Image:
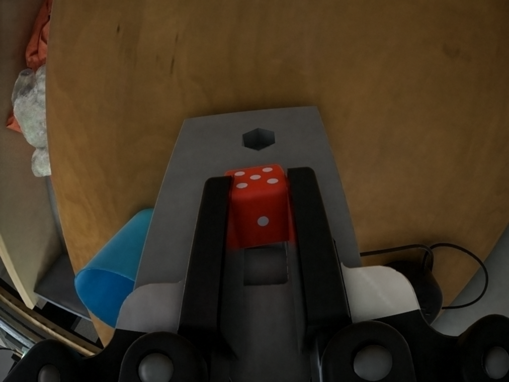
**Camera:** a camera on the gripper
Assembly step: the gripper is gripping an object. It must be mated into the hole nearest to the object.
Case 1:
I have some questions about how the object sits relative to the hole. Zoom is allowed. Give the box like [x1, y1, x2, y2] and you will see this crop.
[190, 140, 350, 300]
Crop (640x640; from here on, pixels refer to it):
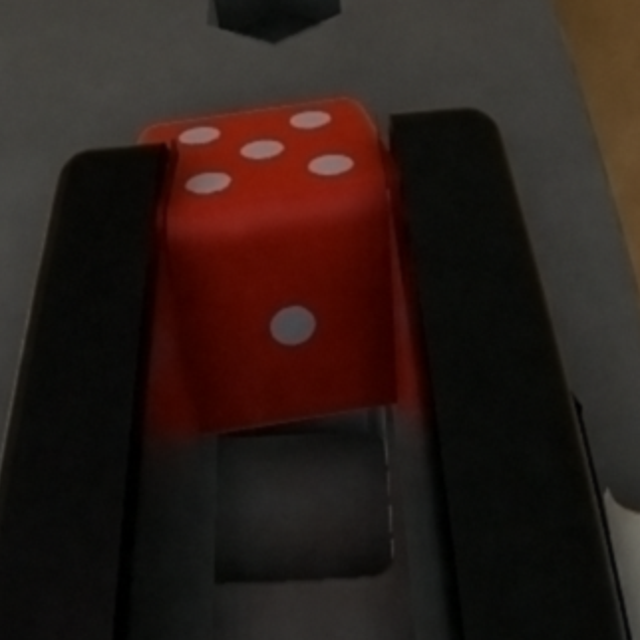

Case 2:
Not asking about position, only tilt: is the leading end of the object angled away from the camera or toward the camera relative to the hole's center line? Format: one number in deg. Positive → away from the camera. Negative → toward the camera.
-21

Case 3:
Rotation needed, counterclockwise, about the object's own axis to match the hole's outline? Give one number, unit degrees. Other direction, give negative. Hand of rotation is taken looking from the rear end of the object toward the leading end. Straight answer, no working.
-10

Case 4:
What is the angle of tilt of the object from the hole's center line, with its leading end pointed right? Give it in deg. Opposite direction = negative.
-4

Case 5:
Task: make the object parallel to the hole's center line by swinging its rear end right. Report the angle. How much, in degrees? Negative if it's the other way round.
-4

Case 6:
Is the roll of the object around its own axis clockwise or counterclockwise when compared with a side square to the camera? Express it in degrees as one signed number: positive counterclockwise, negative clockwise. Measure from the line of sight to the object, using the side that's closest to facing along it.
5

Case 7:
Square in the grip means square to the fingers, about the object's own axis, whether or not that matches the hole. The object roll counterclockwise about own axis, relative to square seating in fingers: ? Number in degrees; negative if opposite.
8

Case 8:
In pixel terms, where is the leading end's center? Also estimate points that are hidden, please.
(285, 359)

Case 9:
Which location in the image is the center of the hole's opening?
(275, 477)

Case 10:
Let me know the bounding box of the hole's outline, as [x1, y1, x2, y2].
[158, 375, 395, 584]

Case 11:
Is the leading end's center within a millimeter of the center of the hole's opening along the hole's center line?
no

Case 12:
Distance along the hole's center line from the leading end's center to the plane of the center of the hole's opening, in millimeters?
16.5 mm

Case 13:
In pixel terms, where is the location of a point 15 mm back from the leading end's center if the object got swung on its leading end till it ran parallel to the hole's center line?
(259, 211)

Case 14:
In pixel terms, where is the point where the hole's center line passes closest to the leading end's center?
(249, 365)

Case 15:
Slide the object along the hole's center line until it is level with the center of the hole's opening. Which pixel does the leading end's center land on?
(306, 473)
